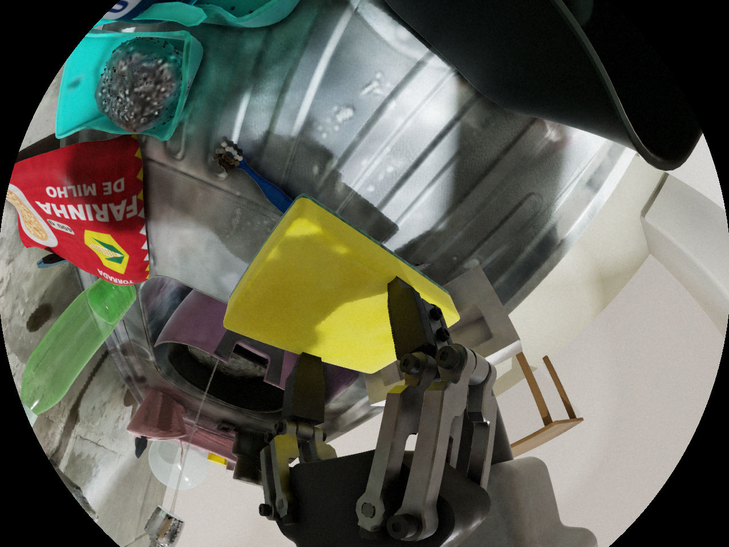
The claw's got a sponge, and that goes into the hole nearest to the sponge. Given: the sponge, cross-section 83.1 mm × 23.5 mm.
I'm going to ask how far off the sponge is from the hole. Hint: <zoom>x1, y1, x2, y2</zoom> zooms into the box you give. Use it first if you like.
<zoom>190, 160, 530, 500</zoom>
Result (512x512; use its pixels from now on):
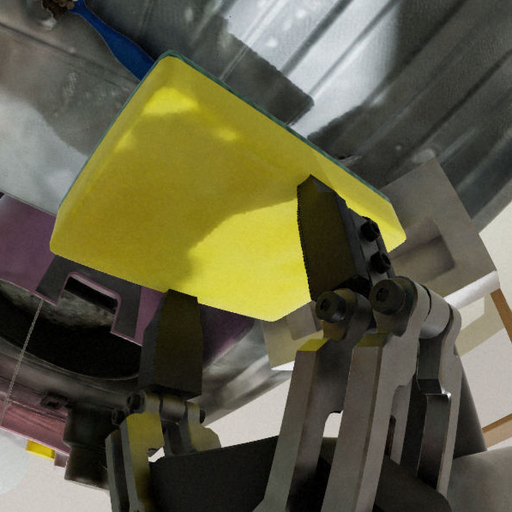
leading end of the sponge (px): x=329, y=266
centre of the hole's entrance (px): x=361, y=282
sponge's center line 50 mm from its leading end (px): x=250, y=233
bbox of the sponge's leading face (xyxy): [267, 199, 408, 322]
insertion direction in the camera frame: [0.58, 0.43, 0.69]
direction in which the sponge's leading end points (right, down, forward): [0.73, 0.42, 0.54]
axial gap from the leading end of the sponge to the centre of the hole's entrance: 11 mm
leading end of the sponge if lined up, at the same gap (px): x=352, y=277
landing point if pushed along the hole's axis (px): x=339, y=271
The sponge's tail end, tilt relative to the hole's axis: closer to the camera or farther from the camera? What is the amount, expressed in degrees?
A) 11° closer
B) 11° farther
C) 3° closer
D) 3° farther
B
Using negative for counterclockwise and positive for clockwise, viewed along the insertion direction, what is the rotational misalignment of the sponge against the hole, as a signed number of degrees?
-2°
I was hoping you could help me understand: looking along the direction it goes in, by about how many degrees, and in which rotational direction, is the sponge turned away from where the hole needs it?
2° counterclockwise
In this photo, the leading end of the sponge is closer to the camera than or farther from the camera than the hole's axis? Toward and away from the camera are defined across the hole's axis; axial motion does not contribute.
farther
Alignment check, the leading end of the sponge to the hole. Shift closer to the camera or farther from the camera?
closer
